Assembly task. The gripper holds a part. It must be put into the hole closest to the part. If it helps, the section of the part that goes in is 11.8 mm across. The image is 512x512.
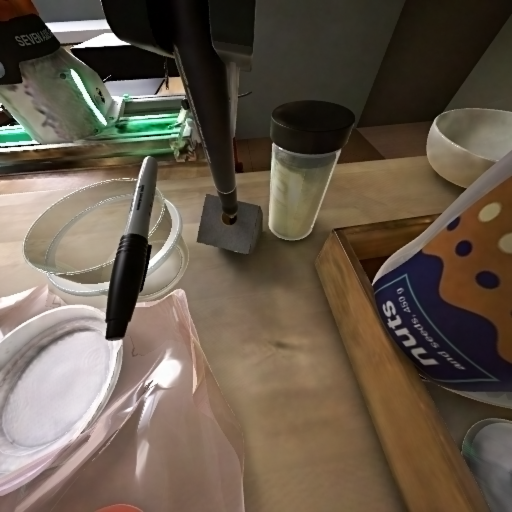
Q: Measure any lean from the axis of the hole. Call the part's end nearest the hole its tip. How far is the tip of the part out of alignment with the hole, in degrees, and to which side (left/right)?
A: 9.0 degrees, left

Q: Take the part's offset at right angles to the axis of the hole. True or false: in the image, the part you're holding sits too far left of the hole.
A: False

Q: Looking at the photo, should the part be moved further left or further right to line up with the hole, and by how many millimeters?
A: Further left, 2 mm

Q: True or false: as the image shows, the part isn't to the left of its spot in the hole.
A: True

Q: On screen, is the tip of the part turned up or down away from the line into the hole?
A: down

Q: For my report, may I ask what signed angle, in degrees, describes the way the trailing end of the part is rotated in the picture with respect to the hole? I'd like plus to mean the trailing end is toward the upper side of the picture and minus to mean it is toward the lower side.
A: +11.5°

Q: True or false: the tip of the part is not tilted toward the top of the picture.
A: True
